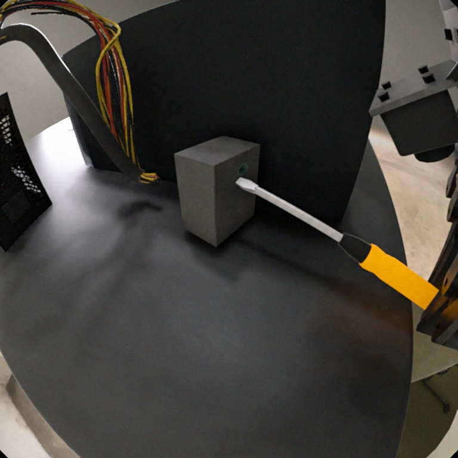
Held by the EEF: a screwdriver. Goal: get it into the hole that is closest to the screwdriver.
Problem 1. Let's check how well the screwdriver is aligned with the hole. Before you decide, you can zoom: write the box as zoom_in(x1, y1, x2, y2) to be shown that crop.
zoom_in(200, 140, 300, 240)
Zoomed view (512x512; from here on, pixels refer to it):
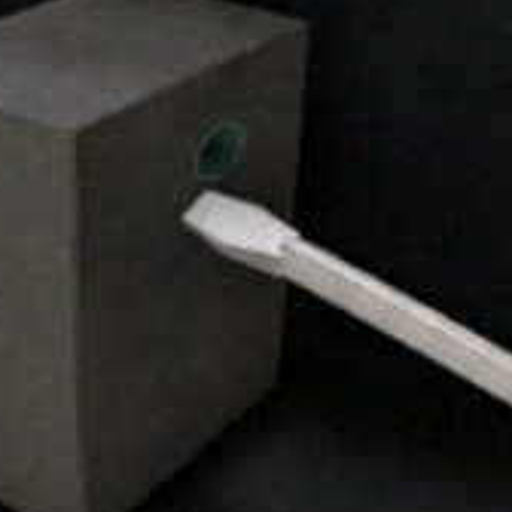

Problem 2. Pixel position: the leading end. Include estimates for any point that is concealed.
(194, 206)

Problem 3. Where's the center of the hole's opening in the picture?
(219, 151)

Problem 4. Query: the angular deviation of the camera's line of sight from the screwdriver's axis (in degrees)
67 degrees

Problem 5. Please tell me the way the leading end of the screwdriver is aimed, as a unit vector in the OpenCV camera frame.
[-0.80, -0.50, 0.32]

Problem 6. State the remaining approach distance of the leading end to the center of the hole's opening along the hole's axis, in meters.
0.0006 m

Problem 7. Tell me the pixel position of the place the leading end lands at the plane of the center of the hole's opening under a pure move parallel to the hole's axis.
(191, 204)

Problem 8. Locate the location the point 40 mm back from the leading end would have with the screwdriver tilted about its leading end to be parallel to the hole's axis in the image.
(486, 319)

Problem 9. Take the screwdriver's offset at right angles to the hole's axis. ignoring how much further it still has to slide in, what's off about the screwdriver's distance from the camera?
it's too close

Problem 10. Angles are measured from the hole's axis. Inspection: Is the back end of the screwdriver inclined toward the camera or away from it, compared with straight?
The back end is inclined 7° away from the camera.

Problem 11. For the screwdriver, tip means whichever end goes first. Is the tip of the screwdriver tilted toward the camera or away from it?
toward

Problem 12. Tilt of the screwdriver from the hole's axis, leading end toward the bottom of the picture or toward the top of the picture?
up

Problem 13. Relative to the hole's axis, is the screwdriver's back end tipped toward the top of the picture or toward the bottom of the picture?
down

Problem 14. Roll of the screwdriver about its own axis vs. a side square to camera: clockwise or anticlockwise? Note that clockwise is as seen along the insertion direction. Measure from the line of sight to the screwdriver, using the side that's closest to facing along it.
clockwise

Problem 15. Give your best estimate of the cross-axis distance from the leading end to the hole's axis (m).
0.0079 m
